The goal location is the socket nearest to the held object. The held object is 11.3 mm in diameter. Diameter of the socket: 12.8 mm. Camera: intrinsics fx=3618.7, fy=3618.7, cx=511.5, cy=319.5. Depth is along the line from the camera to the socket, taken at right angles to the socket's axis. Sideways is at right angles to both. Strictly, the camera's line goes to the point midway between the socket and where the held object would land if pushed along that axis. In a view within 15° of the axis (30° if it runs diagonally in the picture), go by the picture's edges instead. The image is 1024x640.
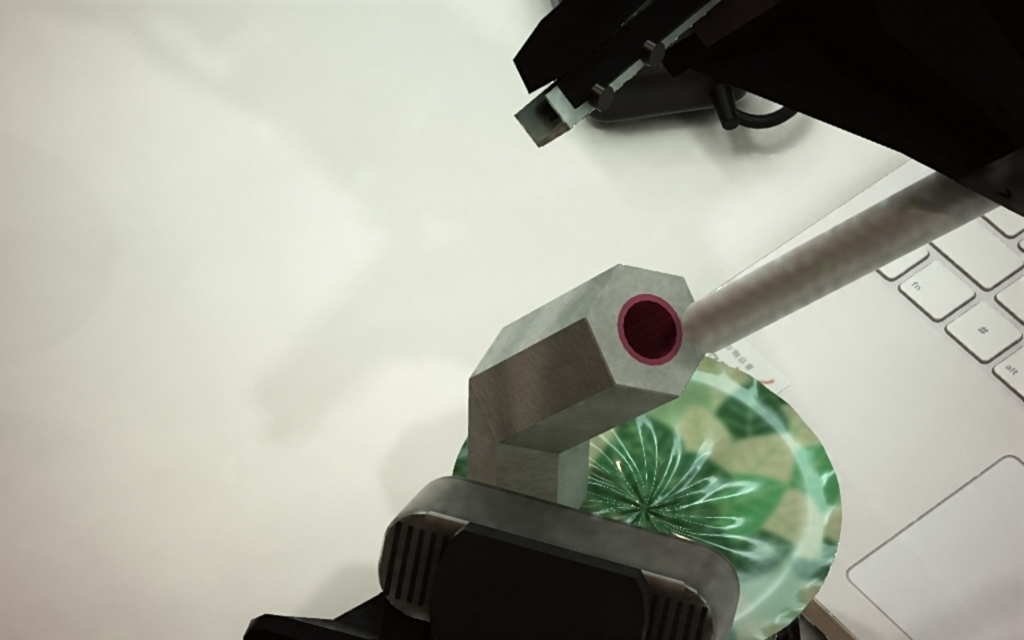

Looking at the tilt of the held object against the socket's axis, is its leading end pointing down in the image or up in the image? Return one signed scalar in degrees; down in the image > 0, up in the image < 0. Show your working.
Leading end at (705, 327)
50 mm back along its center line: (832, 260)
If it were straight, that would be at (829, 265)
The difference has a component of 3.4 px up in the image
At about 5.09 px/mm, that's 3.4 / 5.09 = 0.7 mm
Its tail end leans asin(0.7 / 50) = 1° that way, so its leading end points down in the image
Final answer: +1
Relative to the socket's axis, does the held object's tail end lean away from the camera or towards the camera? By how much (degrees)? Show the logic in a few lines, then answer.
Leading end at (705, 327)
50 mm back along its center line: (832, 260)
If it were straight, that would be at (829, 265)
The difference has a component of 4.5 px away from the camera
At about 4.16 px/mm, that's 4.5 / 4.16 = 1.1 mm
Its tail end leans asin(1.1 / 50) = 1° that way, so its leading end points towards the camera
Final answer: away, 1°
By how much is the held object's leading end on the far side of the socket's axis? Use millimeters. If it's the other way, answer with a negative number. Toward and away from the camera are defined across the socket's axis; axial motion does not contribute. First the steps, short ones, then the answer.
Leading end at (705, 327), socket at (650, 329)
Gap along the axis ≈ 17.8 mm
Pushed straight in, it lands at (664, 347)
Its miss has a component of 4.6 px away from the camera
Scale that way ≈ 3.97 px/mm
Offset = 4.6 / 3.97 = 1.2 mm
Final answer: +1.2
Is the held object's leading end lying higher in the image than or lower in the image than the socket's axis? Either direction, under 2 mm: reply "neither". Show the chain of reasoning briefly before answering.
Leading end at (705, 327), socket at (650, 329)
Gap along the axis ≈ 17.8 mm
Pushed straight in, it lands at (664, 347)
Its miss has a component of 22.5 px down in the image
Scale that way ≈ 4.7 px/mm
Offset = 22.5 / 4.7 = 4.8 mm
Final answer: lower
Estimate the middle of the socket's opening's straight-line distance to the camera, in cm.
77.0 cm
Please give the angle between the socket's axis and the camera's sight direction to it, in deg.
32°
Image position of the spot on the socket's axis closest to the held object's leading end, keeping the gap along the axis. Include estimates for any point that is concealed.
(690, 308)
